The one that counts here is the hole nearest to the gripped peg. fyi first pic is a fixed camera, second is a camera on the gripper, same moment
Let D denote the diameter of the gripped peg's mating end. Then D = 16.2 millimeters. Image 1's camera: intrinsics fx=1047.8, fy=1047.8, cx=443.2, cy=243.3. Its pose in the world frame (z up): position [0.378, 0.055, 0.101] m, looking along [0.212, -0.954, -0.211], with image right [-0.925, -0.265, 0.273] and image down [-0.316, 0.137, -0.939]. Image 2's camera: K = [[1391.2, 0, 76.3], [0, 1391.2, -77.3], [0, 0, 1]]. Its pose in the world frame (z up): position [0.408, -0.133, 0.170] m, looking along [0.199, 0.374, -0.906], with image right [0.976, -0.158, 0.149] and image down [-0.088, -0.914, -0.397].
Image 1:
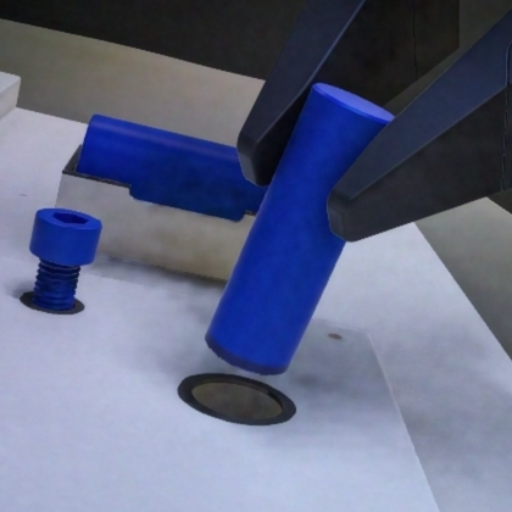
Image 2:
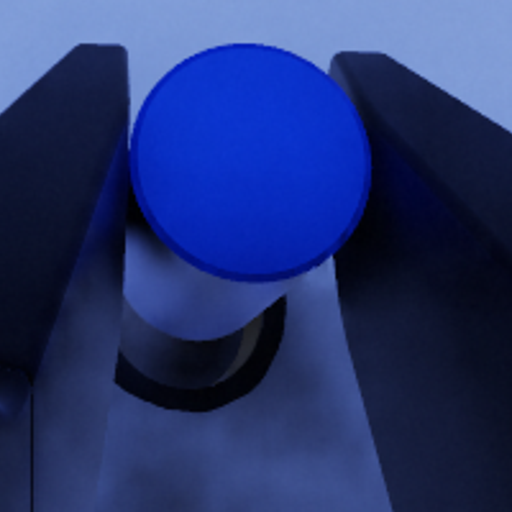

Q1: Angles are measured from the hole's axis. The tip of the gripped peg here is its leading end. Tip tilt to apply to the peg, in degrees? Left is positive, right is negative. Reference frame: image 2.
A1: +9°
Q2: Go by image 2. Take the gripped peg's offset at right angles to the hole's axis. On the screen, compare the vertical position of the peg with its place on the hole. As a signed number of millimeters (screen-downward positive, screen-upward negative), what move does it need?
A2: +3.1 mm
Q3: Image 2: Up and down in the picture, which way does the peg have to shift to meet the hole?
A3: Down
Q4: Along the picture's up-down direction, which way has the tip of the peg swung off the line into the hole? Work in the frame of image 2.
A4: Upward
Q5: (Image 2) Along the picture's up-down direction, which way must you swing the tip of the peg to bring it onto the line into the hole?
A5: Downward
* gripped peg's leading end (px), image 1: (246, 353)
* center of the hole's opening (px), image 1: (237, 398)
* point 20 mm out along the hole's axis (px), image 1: (263, 298)
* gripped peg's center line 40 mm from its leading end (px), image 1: (334, 154)
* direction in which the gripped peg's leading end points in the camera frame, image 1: [-0.42, 0.88, 0.22]
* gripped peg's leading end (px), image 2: (195, 257)
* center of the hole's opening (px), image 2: (185, 304)
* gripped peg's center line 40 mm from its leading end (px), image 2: (234, 183)
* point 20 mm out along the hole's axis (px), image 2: (232, 272)
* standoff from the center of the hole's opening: 0.0102 m
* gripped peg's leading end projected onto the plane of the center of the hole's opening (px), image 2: (173, 274)
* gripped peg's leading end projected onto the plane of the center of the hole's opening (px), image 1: (233, 404)
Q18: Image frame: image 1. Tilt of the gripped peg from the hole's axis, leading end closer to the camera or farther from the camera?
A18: farther
